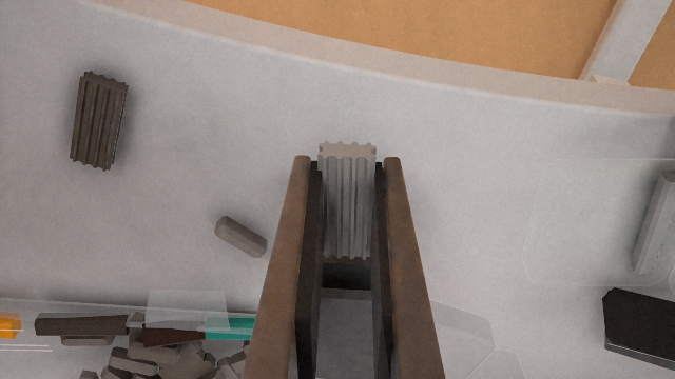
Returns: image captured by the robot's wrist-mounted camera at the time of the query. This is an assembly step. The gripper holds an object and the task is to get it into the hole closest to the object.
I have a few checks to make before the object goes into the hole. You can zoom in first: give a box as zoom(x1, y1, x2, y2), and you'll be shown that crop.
zoom(200, 70, 460, 330)
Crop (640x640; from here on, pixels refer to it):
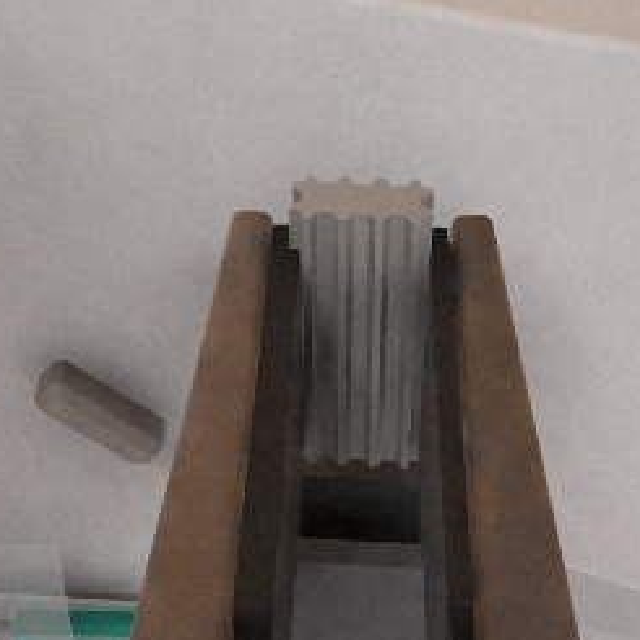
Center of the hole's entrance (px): (358, 508)
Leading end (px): (358, 443)
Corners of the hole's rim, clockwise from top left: (290, 474), (433, 482), (430, 544), (281, 536)
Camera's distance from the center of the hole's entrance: 16.8 cm
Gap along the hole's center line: 7 mm
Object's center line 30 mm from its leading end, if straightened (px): (357, 231)
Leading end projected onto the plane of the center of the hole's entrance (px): (358, 487)
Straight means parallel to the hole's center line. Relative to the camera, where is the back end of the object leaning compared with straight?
Toward the camera
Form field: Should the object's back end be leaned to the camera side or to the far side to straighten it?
The back end should be leaned 4° to the far side.
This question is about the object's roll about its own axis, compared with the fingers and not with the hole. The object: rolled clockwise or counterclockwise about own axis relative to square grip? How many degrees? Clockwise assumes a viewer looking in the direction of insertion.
Clockwise, 3 degrees
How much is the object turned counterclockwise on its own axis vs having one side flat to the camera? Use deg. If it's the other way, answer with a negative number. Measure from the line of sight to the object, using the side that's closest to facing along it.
-3
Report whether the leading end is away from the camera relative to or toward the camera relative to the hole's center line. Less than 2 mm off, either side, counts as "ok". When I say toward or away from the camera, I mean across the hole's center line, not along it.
Away
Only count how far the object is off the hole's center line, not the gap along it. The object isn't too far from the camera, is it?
Yes, it is.
